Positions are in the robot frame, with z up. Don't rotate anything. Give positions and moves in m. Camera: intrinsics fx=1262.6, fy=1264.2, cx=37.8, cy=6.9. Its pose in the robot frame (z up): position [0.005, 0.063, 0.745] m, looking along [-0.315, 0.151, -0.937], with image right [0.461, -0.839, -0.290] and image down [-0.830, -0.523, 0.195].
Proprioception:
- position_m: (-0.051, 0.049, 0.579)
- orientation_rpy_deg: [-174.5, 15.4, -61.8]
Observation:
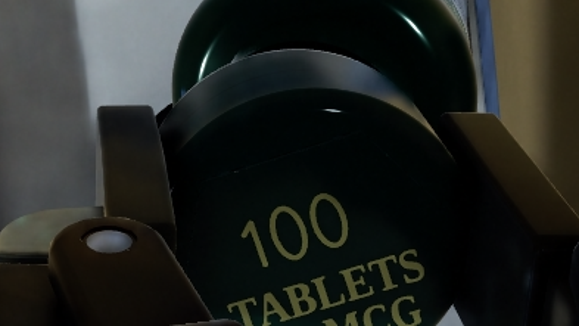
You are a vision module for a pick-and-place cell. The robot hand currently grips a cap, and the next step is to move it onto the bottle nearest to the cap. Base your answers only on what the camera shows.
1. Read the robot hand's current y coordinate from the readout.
0.049 m
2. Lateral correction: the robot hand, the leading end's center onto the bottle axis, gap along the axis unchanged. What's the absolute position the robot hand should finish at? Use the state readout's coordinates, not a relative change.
(-0.051, 0.049, 0.579)
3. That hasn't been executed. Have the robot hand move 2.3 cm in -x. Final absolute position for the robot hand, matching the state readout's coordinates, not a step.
(-0.074, 0.049, 0.579)
